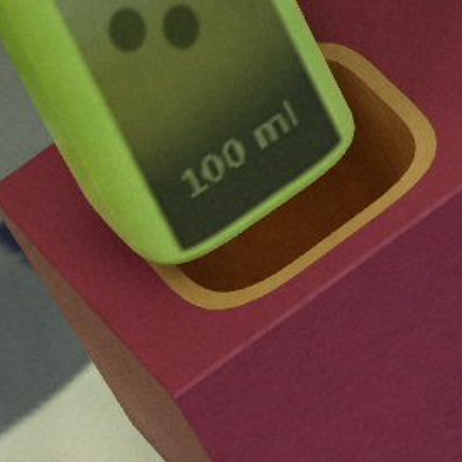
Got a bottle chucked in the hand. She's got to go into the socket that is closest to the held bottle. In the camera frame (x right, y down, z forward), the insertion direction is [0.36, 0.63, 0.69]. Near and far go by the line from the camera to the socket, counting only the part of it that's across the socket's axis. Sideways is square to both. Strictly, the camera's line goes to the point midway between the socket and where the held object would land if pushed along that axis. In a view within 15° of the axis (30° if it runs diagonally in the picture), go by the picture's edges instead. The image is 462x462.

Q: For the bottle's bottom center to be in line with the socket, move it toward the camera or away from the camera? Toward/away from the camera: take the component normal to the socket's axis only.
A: toward

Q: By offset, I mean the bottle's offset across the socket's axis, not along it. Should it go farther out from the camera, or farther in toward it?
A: Farther in toward the camera, 5 mm.

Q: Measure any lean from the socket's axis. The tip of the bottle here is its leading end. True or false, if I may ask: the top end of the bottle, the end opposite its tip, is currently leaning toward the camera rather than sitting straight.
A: False
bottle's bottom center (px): [220, 162]
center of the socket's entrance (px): [271, 173]
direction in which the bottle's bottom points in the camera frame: [0.36, 0.68, 0.64]
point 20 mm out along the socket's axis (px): [220, 83]
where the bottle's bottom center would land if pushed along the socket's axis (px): [228, 175]
